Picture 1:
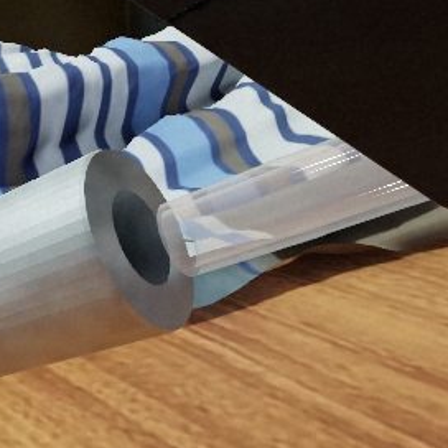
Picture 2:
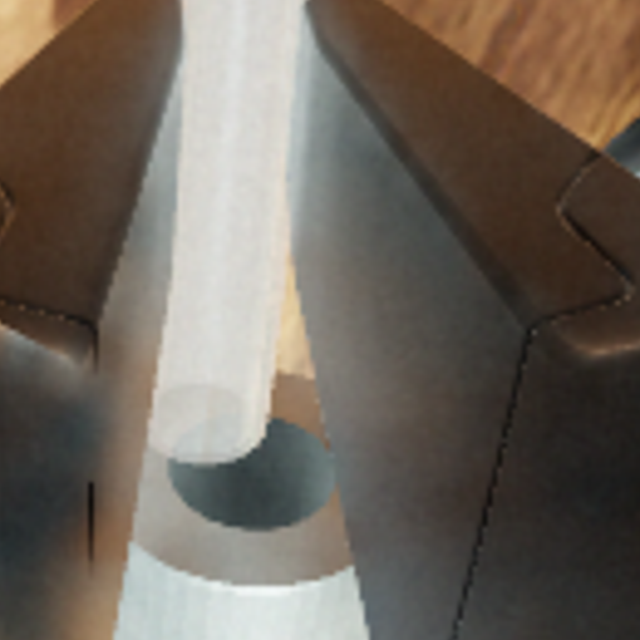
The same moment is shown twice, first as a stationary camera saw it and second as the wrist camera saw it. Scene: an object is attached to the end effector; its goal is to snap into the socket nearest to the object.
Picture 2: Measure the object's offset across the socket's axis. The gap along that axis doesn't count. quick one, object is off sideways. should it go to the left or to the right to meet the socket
to the right
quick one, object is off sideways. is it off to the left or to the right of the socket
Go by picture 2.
to the left
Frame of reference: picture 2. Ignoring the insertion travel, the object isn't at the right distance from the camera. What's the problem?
It's too far from the camera.
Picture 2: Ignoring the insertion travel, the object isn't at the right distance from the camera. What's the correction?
Bring it closer to the camera.
